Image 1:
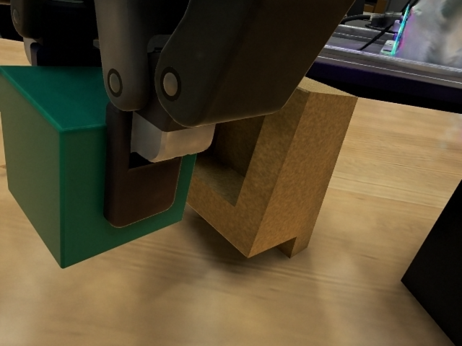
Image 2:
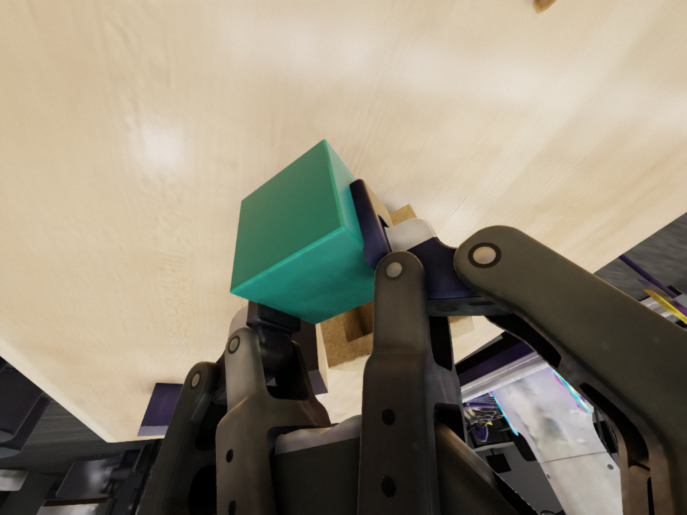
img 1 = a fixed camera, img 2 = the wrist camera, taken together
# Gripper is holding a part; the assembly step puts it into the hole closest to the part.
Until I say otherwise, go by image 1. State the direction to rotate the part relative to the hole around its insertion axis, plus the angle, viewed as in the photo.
counterclockwise, 2.6°
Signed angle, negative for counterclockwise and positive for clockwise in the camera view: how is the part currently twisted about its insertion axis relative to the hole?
2.6°
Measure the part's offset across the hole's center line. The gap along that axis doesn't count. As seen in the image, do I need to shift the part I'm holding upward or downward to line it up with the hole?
upward
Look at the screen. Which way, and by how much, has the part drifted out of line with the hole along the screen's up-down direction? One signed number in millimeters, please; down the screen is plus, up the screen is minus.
+2 mm
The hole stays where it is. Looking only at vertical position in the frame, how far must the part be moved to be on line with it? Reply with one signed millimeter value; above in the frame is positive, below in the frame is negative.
+2 mm
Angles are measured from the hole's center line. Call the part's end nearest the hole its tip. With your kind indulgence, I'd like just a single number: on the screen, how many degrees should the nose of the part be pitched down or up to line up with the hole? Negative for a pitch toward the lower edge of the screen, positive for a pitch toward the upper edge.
-5.8°
